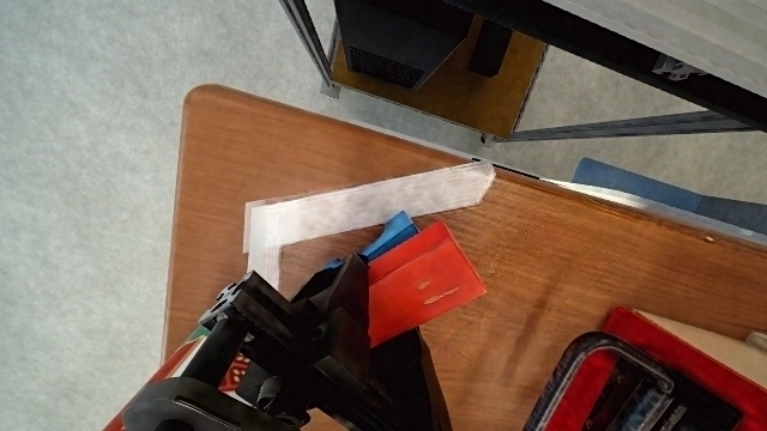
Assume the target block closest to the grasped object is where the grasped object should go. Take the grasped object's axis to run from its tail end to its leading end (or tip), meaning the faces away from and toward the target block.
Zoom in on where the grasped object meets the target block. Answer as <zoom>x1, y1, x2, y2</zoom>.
<zoom>220, 50, 580, 410</zoom>
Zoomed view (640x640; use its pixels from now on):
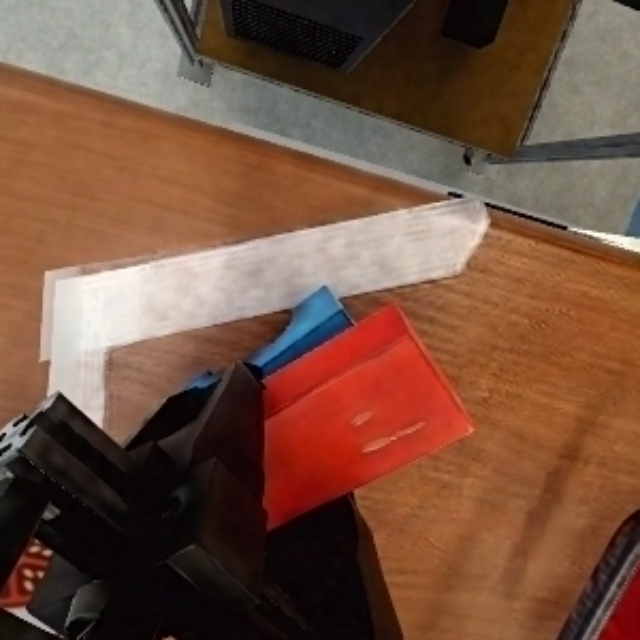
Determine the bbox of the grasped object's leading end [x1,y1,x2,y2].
[98, 299, 454, 536]
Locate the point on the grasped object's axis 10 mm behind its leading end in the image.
[264, 465]
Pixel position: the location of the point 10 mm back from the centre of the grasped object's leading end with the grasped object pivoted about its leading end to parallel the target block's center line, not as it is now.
[268, 459]
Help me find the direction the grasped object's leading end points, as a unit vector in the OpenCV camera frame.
[0.00, -0.42, 0.91]
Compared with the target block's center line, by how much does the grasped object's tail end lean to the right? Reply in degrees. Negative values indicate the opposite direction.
-5
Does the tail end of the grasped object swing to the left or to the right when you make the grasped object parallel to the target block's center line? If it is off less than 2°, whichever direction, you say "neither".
right
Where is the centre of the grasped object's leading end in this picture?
[266, 434]
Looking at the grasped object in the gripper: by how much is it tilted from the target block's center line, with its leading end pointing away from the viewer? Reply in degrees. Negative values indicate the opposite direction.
-10
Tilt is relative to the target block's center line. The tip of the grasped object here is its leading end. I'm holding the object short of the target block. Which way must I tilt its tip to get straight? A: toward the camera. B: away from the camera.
B
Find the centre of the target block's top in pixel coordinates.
[282, 413]
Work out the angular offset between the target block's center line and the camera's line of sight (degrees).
30
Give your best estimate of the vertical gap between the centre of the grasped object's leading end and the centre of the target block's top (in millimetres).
9.8
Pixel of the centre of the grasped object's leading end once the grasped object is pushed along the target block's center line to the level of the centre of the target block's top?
[265, 414]
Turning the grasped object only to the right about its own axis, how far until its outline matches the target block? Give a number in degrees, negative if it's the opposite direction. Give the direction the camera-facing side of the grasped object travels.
-1
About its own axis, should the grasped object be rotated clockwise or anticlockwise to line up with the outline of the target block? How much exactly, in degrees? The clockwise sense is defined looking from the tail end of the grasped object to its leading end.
1° anticlockwise
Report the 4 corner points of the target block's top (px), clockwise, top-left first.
[159, 438], [342, 306], [403, 388], [228, 510]
